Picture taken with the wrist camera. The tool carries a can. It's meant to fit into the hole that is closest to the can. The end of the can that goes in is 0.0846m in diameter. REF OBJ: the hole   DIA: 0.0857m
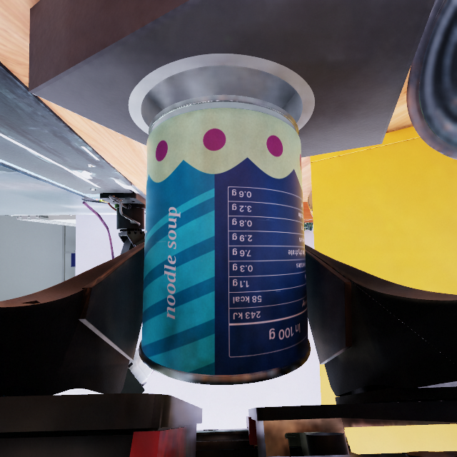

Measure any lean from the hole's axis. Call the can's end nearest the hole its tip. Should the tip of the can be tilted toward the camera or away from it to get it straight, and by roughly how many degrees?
Toward the camera, 3°
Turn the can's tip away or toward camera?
toward
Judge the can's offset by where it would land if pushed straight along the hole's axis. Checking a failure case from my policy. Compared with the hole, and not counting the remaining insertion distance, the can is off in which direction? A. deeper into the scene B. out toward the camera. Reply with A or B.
A
